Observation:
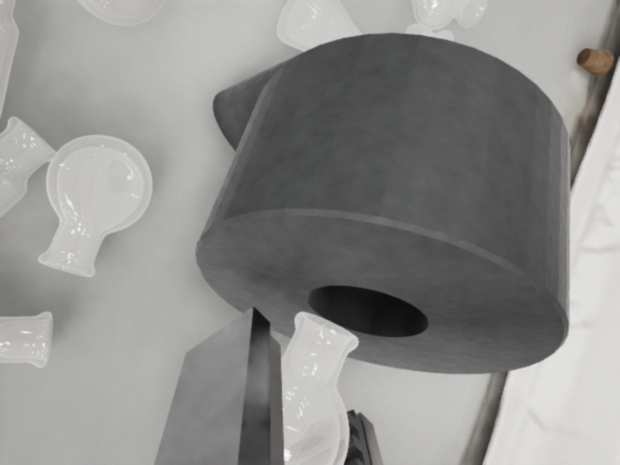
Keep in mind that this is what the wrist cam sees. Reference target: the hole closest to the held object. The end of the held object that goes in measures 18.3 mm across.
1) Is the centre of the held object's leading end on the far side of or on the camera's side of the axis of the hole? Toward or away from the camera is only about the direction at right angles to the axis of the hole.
Camera's side

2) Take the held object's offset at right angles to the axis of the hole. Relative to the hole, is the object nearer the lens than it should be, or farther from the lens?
Nearer

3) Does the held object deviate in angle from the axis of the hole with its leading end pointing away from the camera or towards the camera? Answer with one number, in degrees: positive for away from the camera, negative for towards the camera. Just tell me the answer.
-10.9

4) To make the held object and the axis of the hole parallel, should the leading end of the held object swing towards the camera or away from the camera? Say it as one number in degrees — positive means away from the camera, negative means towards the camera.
10.9

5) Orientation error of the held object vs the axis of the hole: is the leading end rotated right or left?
Right

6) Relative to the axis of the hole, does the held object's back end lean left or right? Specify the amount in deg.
9.9° left

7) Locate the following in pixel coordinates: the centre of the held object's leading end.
(329, 324)

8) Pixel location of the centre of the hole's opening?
(366, 313)

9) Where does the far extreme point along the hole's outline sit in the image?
(360, 332)

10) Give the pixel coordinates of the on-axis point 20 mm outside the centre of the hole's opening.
(338, 441)

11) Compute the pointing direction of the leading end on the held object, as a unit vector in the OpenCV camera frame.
[0.41, -0.87, 0.27]

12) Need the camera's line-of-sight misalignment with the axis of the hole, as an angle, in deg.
69.5

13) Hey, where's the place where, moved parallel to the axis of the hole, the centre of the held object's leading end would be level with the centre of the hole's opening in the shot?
(337, 290)

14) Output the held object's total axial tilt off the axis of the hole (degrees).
14.7
